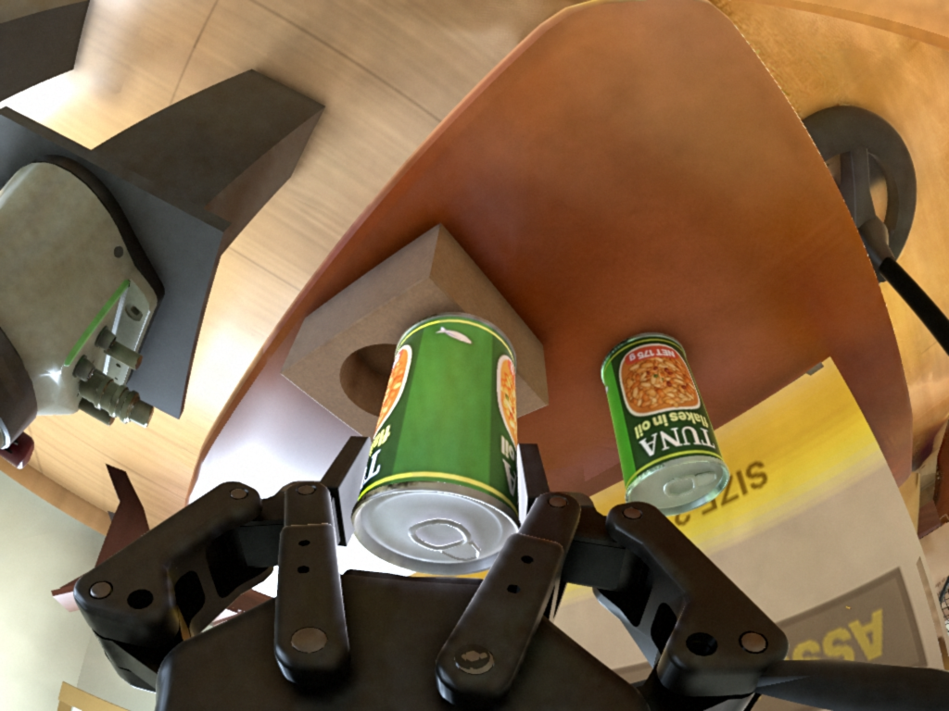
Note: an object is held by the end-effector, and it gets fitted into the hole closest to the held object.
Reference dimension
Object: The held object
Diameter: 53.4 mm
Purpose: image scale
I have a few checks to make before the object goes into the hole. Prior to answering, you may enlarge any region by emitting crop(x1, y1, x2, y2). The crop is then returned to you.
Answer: crop(200, 190, 680, 670)
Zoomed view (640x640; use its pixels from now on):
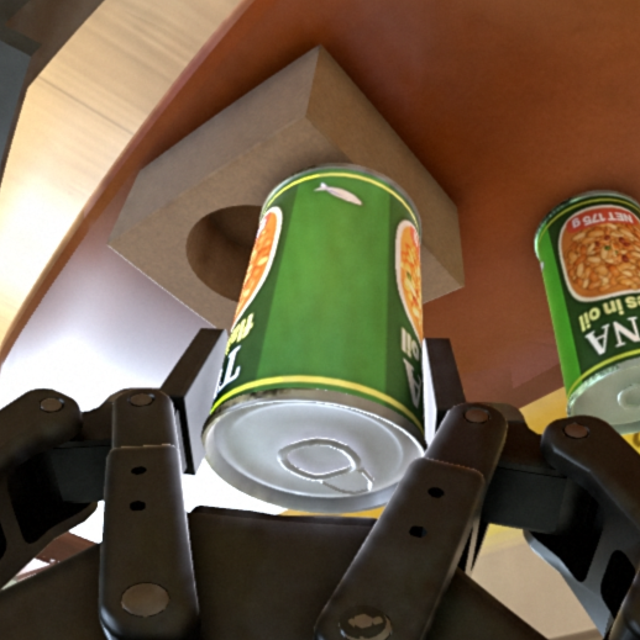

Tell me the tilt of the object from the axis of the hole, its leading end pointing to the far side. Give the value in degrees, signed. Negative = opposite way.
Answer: +6

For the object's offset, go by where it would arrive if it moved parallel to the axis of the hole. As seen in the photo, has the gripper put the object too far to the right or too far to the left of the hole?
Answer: It has put it too far to the right.

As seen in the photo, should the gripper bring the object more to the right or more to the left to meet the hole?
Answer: It should bring it more to the left.

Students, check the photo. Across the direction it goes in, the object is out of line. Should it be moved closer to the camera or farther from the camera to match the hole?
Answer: Farther

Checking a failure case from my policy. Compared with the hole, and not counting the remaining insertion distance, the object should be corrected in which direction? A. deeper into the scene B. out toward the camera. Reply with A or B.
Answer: A

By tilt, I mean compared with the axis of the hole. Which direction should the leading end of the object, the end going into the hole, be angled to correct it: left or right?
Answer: left

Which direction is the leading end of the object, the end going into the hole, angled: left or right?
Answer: right

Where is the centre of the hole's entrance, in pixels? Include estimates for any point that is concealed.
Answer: (258, 261)

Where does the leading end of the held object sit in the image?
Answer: (340, 230)

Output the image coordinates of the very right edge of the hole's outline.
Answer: (332, 272)

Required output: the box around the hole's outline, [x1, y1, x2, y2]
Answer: [186, 205, 333, 307]

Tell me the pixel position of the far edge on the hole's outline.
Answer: (254, 306)

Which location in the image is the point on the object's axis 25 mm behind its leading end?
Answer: (334, 281)

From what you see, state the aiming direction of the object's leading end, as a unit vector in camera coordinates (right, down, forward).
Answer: [0.04, -0.61, 0.79]

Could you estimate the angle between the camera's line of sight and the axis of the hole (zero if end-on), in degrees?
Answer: 48°

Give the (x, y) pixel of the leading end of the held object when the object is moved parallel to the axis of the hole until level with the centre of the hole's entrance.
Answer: (341, 222)
